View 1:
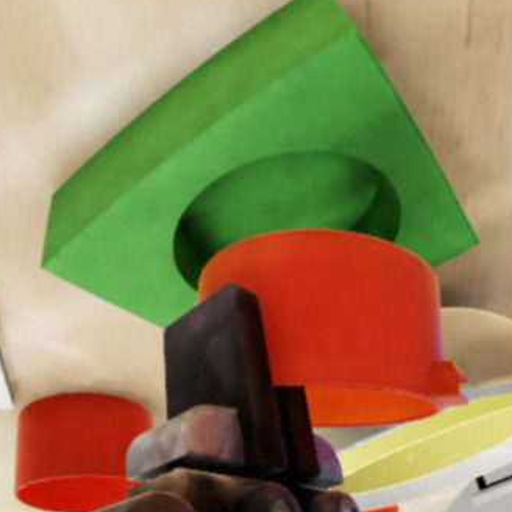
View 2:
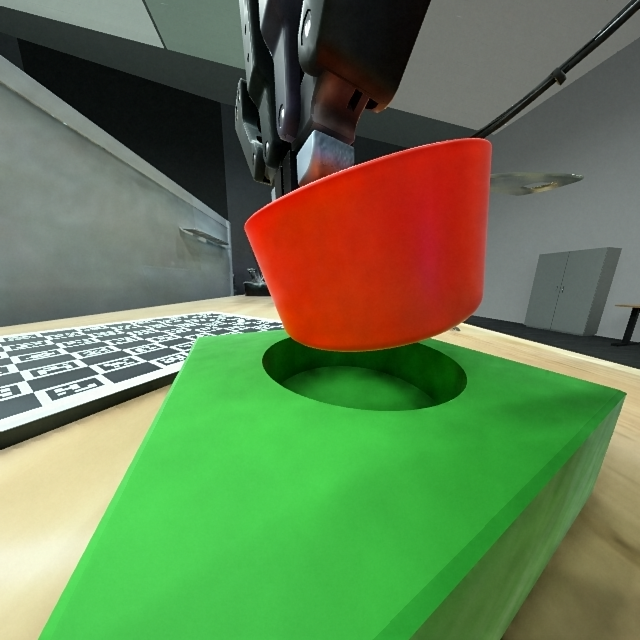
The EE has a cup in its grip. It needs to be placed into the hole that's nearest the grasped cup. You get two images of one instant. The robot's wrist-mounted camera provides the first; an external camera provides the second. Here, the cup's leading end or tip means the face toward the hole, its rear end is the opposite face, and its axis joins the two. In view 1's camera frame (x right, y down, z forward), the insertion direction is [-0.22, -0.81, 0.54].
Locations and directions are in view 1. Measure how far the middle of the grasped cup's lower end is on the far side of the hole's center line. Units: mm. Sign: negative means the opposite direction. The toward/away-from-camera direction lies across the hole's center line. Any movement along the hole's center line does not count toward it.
-0.8
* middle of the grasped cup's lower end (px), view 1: (319, 283)
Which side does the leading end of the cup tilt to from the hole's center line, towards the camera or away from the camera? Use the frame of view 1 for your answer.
towards
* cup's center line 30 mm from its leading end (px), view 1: (316, 396)
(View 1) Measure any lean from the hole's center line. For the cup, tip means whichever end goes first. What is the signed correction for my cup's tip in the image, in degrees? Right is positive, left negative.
-16°
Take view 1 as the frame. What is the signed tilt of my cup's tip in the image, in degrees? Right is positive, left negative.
16°
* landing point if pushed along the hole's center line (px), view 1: (305, 236)
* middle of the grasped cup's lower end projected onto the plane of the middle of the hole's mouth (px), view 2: (366, 351)
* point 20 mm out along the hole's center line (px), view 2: (358, 298)
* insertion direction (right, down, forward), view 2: [-0.02, 0.98, 0.19]
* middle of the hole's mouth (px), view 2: (355, 352)
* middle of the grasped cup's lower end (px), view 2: (369, 307)
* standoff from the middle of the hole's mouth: 16.8 mm
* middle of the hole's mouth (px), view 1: (290, 242)
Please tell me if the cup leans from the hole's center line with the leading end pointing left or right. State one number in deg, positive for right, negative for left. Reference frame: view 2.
13
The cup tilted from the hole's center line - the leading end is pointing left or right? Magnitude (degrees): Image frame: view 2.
right, 13 degrees
